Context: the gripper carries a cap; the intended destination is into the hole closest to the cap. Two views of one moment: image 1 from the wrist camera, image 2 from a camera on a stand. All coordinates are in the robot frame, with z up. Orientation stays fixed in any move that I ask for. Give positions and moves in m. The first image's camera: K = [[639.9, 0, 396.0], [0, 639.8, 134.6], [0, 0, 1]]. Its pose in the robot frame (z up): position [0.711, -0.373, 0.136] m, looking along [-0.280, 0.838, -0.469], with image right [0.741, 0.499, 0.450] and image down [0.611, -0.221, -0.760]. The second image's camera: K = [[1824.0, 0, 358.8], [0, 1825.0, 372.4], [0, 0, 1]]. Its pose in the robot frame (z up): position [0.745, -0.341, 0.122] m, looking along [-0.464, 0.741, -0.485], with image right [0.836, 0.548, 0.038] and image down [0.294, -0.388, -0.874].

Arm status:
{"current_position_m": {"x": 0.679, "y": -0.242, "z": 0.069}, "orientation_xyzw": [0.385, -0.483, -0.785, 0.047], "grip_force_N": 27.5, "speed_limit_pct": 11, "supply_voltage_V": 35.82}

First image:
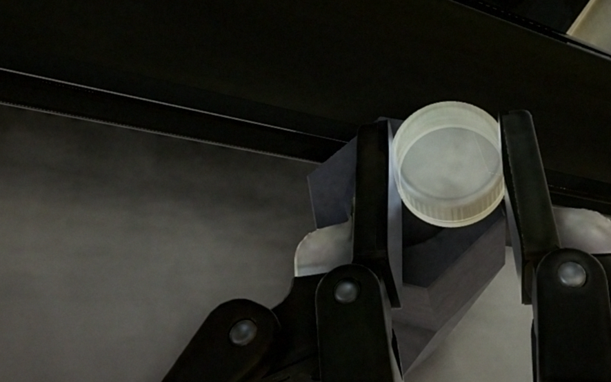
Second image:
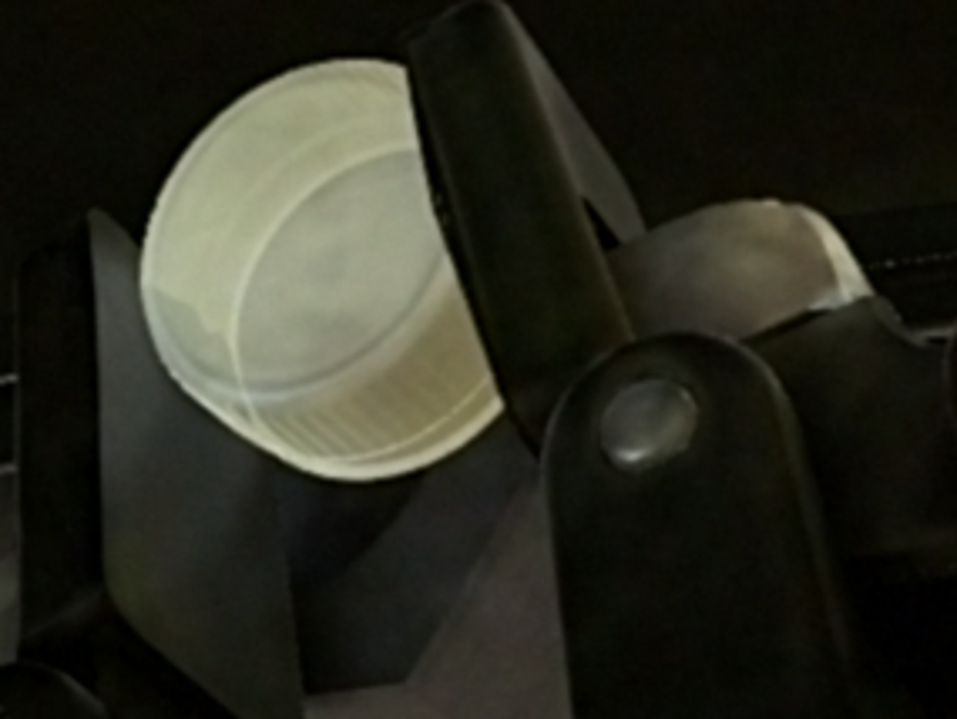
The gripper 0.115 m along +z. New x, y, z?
{"x": 0.679, "y": -0.242, "z": 0.184}
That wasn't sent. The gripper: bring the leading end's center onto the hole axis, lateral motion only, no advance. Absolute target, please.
{"x": 0.671, "y": -0.248, "z": 0.061}
